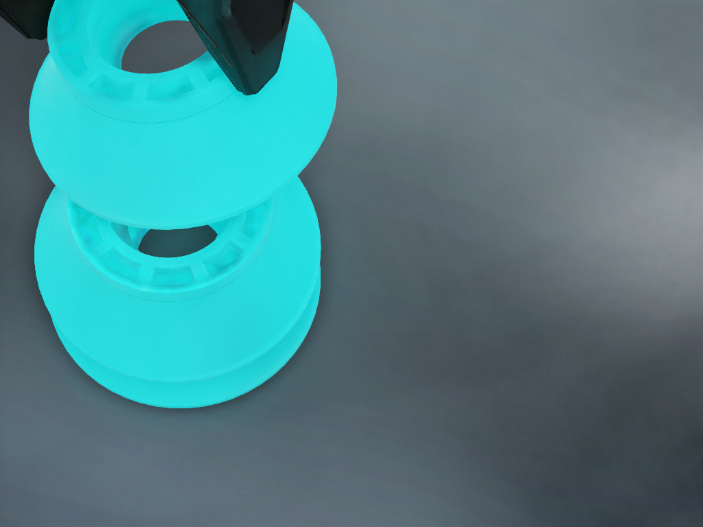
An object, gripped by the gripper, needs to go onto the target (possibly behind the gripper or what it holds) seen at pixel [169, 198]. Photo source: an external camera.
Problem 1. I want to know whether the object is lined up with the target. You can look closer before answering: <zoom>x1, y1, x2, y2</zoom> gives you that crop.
<zoom>0, 0, 430, 430</zoom>
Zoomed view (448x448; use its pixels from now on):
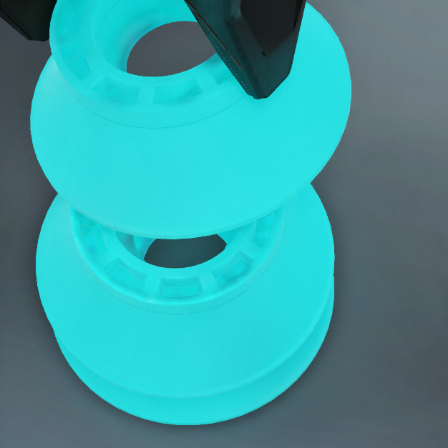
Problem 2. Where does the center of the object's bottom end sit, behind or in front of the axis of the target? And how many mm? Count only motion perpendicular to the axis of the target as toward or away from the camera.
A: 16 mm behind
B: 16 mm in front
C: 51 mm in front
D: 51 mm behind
A
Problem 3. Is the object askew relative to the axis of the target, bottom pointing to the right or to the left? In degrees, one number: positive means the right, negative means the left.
6
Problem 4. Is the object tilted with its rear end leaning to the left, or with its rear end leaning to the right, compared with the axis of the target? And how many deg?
left, 6°
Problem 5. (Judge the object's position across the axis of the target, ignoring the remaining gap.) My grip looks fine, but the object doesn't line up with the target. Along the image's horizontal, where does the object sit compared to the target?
To the right of it.
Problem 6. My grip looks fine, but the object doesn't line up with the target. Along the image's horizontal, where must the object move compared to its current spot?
To the left of it.
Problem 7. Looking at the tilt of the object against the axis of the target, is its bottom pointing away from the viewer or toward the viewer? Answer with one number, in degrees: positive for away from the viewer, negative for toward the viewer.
-8
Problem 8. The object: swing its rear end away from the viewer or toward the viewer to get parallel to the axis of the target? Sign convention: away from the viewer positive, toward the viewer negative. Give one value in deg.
-8
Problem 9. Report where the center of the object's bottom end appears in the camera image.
[190, 101]
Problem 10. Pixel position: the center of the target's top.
[177, 206]
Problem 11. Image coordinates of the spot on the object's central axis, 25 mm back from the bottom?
[163, 19]
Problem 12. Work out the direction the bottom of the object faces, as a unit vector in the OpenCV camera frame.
[0.10, 0.50, 0.86]
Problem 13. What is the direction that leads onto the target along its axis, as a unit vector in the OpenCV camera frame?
[-0.03, 0.39, 0.92]
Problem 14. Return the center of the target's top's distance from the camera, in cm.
31.2 cm
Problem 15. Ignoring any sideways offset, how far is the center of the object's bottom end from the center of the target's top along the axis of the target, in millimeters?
12 mm
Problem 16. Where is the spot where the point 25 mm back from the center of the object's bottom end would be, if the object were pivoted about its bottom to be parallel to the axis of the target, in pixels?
[181, 32]
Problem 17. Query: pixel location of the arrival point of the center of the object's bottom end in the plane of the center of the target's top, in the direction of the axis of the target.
[194, 130]
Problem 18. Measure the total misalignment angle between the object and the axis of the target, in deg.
10°
